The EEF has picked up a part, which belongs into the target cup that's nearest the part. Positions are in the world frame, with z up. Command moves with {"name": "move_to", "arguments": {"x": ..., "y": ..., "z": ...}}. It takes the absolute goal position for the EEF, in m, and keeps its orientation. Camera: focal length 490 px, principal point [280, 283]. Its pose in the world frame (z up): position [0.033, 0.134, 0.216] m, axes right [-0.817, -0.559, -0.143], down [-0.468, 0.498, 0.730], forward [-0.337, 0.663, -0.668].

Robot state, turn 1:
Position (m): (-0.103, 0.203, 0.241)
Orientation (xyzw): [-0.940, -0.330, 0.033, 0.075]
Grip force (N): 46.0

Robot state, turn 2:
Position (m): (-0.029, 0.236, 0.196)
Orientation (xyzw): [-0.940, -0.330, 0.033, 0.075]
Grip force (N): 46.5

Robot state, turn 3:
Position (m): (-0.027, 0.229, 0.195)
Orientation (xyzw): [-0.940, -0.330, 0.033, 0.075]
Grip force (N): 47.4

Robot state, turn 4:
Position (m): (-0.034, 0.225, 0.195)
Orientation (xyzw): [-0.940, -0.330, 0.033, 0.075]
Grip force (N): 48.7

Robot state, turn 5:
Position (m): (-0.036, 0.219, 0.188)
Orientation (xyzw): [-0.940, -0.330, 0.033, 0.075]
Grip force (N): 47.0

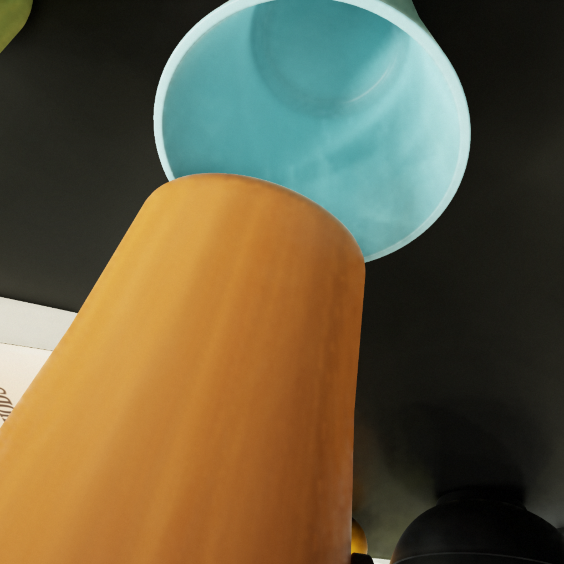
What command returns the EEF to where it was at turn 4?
{"name": "move_to", "arguments": {"x": -0.034, "y": 0.225, "z": 0.195}}

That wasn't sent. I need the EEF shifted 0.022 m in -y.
{"name": "move_to", "arguments": {"x": -0.036, "y": 0.197, "z": 0.188}}

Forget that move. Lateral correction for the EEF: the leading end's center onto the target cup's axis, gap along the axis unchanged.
{"name": "move_to", "arguments": {"x": -0.035, "y": 0.197, "z": 0.188}}
